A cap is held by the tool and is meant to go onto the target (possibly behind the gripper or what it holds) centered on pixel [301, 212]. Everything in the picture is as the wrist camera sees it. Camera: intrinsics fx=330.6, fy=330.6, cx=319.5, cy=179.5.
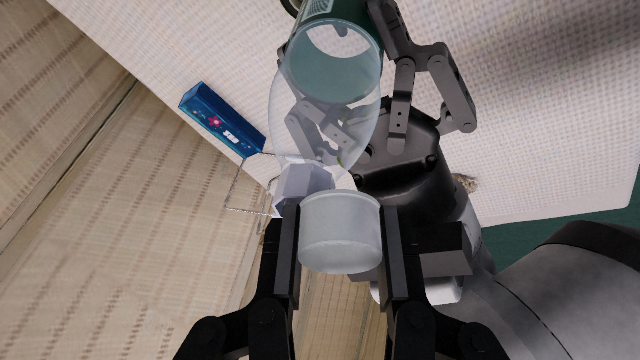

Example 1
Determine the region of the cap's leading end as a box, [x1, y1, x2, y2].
[298, 188, 381, 229]
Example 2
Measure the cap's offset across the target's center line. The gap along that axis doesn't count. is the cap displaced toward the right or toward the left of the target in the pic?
toward the right
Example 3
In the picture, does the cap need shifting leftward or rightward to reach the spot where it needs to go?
It needs shifting leftward.
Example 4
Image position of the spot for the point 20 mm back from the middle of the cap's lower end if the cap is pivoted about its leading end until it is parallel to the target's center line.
x=333, y=256
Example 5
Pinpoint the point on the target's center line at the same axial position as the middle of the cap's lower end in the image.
x=300, y=217
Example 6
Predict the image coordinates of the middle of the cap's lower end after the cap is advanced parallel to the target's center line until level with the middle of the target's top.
x=340, y=205
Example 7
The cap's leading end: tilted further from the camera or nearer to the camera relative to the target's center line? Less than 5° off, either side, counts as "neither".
neither
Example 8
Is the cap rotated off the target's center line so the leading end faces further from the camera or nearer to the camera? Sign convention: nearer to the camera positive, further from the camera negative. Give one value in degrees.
1
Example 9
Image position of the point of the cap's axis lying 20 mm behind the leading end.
x=339, y=257
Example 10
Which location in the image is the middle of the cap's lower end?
x=339, y=210
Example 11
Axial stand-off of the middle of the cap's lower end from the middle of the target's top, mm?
3 mm
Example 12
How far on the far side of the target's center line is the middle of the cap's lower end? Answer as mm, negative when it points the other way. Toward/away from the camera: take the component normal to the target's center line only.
-12
